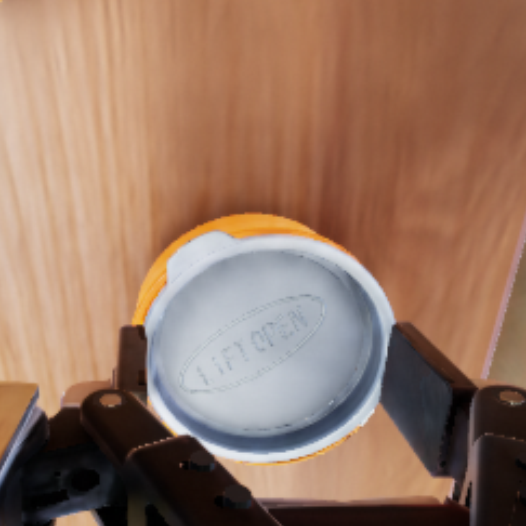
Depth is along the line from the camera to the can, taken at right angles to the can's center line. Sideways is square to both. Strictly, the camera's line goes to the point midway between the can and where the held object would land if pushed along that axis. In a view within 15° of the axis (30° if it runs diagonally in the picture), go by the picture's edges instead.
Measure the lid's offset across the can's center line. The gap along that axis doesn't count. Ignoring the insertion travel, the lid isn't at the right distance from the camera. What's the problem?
It's too close to the camera.
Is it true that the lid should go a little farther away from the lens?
Yes
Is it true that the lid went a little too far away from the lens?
No
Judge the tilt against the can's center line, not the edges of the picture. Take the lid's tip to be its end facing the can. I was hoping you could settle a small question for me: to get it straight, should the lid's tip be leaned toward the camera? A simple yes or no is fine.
Yes
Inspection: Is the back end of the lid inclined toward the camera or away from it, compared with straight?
The back end is inclined 9° toward the camera.
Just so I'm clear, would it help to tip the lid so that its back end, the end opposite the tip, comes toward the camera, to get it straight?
No
